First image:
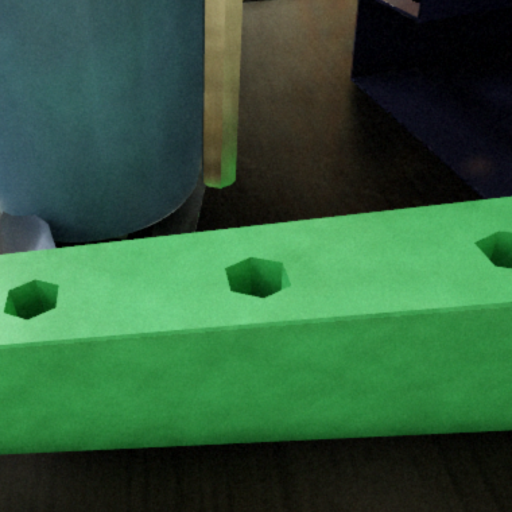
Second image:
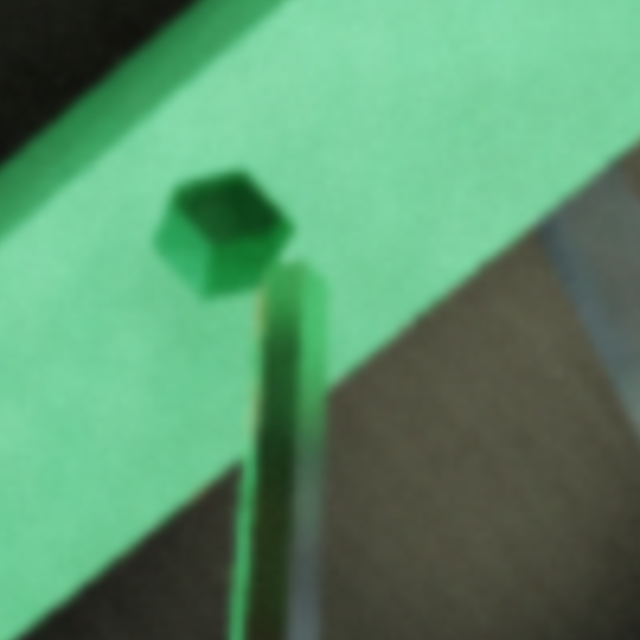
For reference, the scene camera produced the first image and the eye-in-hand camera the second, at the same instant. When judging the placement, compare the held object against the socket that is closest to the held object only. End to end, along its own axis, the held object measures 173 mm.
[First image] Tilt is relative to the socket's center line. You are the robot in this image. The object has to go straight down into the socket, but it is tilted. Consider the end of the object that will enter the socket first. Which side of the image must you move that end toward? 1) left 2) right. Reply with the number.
2
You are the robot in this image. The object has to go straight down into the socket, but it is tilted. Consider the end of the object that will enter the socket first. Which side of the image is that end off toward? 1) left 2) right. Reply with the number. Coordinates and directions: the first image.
1
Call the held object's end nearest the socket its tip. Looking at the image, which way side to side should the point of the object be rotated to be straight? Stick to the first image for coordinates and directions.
Right
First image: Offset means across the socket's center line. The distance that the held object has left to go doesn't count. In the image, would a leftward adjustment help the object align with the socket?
No
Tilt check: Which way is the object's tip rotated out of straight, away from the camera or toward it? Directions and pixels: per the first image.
The tip is rotated 3° toward the camera.
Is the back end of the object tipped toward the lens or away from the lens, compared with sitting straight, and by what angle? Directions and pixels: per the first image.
Away from the lens, 3°
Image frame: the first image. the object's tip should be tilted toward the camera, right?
no
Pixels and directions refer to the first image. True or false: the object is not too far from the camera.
False
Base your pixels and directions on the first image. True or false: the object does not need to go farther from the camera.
True
